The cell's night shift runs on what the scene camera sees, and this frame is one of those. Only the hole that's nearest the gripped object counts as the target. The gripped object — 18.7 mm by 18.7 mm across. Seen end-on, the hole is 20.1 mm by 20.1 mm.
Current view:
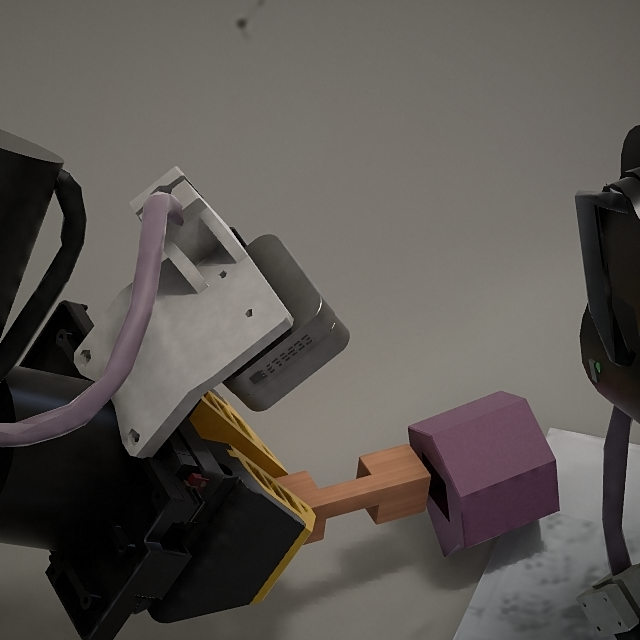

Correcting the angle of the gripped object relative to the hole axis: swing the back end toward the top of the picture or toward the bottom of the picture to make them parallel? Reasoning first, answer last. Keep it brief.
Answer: Leading end at (417, 477)
30 mm back along its center line: (343, 497)
If it were straight, that would be at (342, 506)
The difference has a component of 8.2 px toward the top of the picture
At about 2.78 px/mm, that's 8.2 / 2.78 = 2.9 mm
Its back end leans asin(2.9 / 30) = 6° that way, so its leading end points toward the bottom of the picture
Answer: down
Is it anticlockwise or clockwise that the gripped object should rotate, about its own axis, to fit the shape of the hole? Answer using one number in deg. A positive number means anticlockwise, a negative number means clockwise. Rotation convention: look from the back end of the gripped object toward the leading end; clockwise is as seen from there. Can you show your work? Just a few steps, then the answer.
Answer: Across its leading end, its midline runs from (405, 460) to (429, 494)
Matched to the hole, that would run from (405, 462) to (429, 492)
So it's rolled about 5° clockwise
Answer: 5
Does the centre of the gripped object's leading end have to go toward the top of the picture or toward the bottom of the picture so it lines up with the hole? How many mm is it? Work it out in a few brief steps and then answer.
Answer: Leading end at (417, 477), hole at (435, 486)
Gap along the axis ≈ 4.6 mm
Pushed straight in, it lands at (428, 472)
Its miss has a component of 15.6 px toward the top of the picture
Scale that way ≈ 2.75 px/mm
Offset = 15.6 / 2.75 = 5.7 mm
Answer: down, 5.7 mm
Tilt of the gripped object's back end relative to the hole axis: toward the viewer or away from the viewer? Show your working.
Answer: If it were straight, the gripped object would be seen about 75° from end-on
It's seen about 66° from end-on
Its back end leans 75 - 66 = 9° toward the viewer, so its leading end points away from the viewer
Answer: toward
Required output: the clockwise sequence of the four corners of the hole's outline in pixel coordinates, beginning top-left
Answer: (421, 450), (445, 483), (450, 523), (426, 490)
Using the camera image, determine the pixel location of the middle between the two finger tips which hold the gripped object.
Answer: (292, 504)
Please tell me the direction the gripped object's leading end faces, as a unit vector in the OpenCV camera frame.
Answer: [0.90, -0.21, 0.39]
